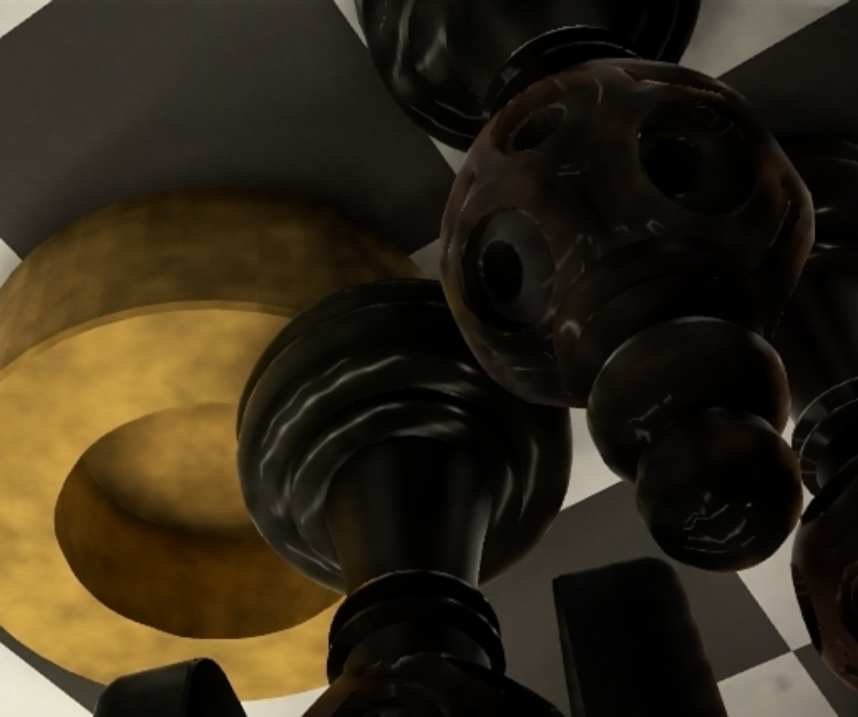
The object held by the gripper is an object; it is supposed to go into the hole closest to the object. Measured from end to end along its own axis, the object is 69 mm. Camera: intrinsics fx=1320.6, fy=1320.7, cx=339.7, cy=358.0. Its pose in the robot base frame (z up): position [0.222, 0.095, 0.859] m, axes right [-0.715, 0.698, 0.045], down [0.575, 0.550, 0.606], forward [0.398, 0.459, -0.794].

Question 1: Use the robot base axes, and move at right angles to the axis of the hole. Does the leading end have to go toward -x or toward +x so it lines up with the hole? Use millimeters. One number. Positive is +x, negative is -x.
22.3

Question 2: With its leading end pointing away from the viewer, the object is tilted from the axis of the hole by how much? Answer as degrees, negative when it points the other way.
5.2

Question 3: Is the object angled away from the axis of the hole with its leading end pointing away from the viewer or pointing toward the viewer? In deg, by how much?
5.2° away

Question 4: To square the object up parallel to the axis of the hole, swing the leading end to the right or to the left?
left

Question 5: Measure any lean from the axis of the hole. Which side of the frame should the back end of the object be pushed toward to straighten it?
Right

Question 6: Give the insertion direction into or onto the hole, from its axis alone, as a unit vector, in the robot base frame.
[0.00, 0.00, -1.00]

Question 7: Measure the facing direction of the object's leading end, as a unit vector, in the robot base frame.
[0.03, 0.09, -1.00]

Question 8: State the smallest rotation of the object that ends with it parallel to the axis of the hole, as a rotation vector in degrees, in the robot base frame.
[-5, 2, 0]

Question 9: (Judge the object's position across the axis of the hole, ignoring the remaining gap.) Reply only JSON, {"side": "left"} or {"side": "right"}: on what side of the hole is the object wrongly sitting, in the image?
{"side": "right"}

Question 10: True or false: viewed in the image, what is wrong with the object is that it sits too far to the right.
True

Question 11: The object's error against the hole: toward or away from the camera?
Toward
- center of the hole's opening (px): (218, 530)
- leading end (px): (404, 419)
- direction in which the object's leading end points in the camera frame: [0.00, -0.53, 0.85]
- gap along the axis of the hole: 2.1 mm
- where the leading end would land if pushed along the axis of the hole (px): (402, 404)
